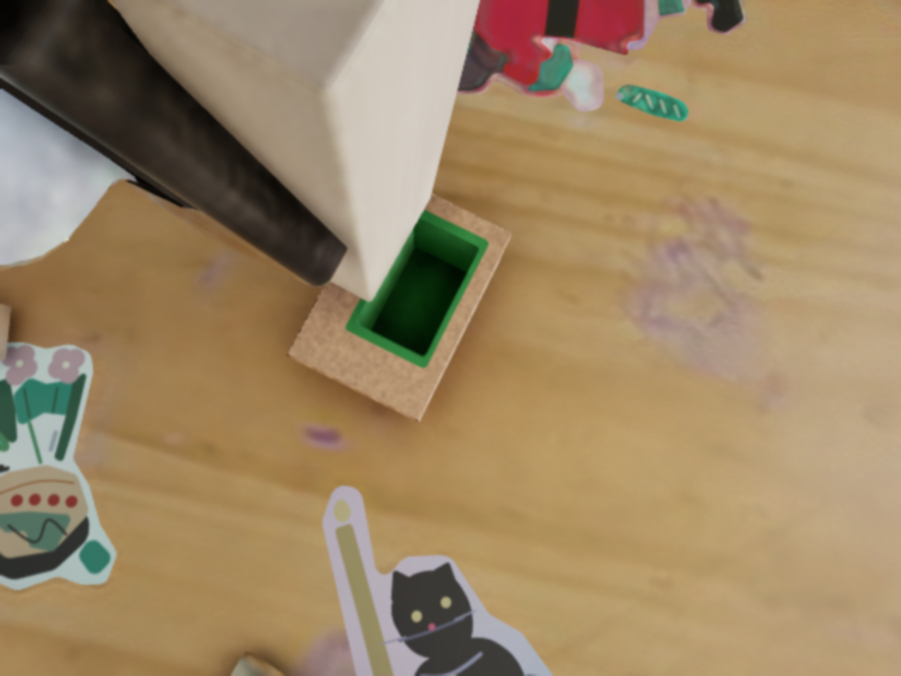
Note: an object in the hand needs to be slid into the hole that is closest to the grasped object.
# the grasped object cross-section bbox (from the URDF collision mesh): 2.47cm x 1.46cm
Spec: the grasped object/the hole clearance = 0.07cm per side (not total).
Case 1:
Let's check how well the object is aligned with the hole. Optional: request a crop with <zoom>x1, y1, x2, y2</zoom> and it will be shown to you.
<zoom>150, 0, 670, 520</zoom>
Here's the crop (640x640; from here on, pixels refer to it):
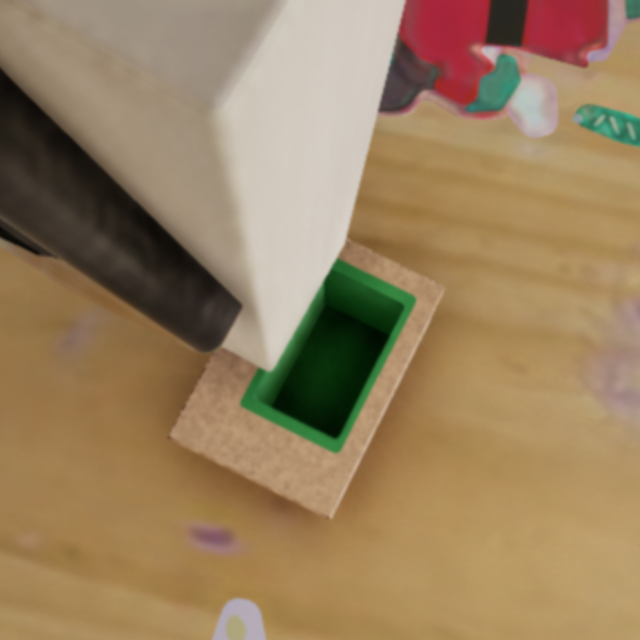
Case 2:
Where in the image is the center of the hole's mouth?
(329, 350)
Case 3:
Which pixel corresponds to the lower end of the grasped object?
(268, 284)
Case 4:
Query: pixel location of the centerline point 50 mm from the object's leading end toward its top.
(248, 116)
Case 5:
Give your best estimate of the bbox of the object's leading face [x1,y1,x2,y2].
[188, 196, 346, 374]
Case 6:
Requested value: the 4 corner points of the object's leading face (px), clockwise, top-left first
(266, 196), (346, 241), (271, 374), (188, 328)
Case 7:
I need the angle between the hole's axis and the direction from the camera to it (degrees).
13°
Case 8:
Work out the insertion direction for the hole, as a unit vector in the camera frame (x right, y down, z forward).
[-0.04, 0.13, 0.99]
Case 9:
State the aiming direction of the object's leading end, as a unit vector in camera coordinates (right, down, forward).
[-0.12, 0.07, 0.99]
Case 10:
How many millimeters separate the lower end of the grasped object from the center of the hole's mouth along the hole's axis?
Unclear from nearly end-on: probably 0 to 12 mm. A side view would settle it.
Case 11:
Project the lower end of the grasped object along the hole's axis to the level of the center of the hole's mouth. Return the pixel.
(273, 299)
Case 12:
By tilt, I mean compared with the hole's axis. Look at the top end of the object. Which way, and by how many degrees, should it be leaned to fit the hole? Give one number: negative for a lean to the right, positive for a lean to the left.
+4°
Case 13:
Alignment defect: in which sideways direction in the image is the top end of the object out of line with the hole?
Right
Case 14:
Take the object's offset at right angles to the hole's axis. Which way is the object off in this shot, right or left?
It's off to the left.
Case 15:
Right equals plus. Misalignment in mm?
-7 mm
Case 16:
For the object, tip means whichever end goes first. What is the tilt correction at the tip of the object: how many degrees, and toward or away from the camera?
4° toward the camera
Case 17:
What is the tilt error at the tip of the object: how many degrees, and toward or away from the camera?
4° away from the camera
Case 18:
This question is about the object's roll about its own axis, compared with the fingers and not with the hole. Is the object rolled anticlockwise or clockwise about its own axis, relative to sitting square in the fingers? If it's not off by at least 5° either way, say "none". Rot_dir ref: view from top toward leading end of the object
none
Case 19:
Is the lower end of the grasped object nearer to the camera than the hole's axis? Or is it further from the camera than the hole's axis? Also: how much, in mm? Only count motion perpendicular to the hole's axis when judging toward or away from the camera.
Further, 11 mm
